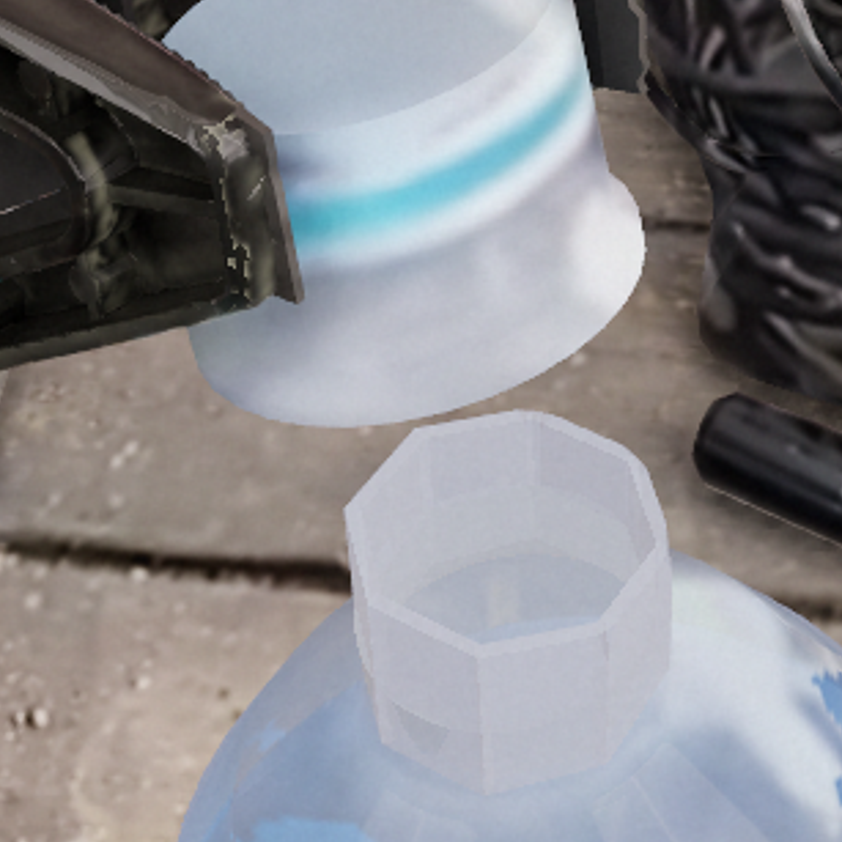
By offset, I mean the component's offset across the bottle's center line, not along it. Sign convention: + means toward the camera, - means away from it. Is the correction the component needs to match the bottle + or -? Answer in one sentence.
The correction is -.
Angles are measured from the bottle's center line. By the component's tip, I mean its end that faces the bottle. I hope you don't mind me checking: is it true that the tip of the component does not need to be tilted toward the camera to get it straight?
Yes
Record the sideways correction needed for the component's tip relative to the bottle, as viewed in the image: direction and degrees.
Left, 10°
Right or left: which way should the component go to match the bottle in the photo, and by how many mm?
Right, 6 mm
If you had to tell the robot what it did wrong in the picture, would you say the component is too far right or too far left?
I'd say it's too far left.
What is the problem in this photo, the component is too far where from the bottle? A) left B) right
A
